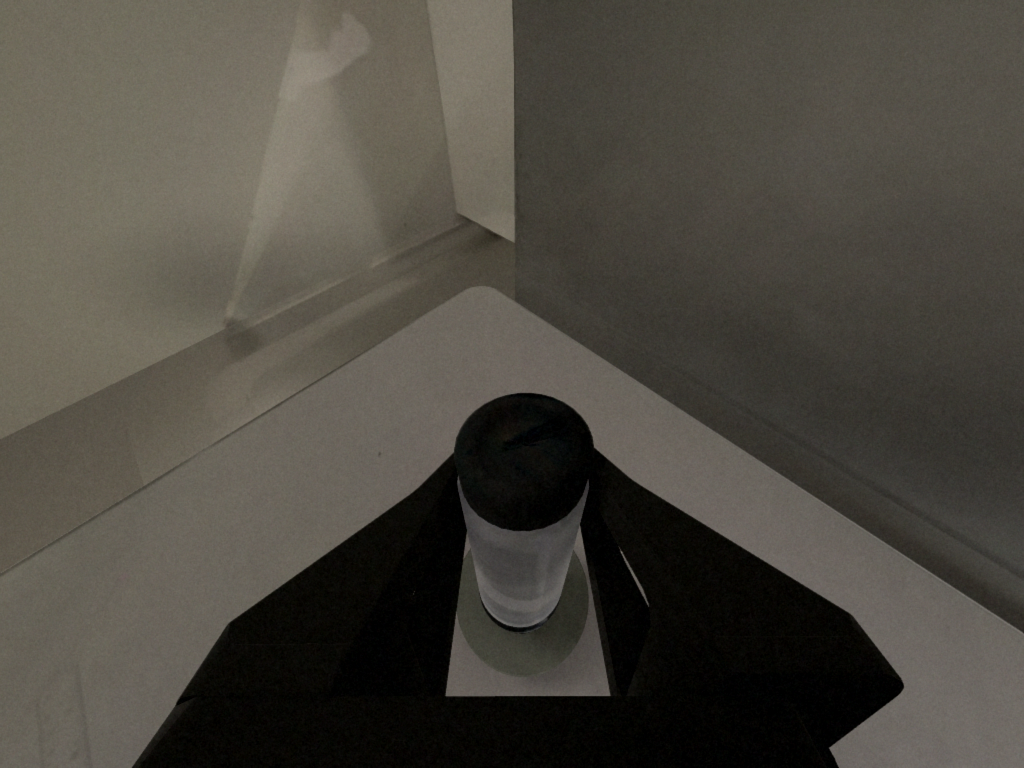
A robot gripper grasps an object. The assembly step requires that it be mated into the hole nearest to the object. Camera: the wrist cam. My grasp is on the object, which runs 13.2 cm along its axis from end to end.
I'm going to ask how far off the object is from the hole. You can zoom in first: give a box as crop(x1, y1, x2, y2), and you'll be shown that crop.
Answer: crop(350, 350, 650, 650)
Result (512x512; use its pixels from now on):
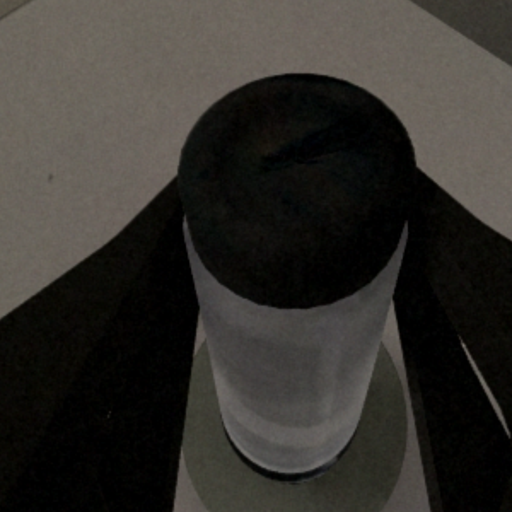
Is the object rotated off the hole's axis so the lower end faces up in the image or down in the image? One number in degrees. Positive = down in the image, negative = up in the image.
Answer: 8
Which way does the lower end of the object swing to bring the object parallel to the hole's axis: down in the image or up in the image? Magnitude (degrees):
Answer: 8° up
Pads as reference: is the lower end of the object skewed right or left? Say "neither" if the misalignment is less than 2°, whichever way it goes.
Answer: neither
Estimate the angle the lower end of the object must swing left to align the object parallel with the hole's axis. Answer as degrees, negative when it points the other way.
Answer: 1
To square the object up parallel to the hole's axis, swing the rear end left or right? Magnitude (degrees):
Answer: 1° right
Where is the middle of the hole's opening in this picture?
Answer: [292, 409]
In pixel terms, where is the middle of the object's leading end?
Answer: [290, 398]
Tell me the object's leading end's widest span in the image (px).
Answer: 157
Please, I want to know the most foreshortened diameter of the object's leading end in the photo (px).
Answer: 140
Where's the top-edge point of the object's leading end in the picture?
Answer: [289, 325]
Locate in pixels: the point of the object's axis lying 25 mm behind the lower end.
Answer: [287, 374]
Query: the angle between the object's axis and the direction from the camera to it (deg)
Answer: 14
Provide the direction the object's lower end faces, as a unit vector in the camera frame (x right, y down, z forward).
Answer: [0.05, 0.70, 0.72]
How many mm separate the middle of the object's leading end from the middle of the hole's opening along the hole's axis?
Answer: Unclear from nearly end-on: probably 29 to 55 mm. A side view would help.
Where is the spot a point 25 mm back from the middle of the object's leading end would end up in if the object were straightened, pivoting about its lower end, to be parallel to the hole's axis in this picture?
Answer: [289, 388]
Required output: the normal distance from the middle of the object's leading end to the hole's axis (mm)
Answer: 0.4
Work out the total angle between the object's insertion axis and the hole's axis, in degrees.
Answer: 8
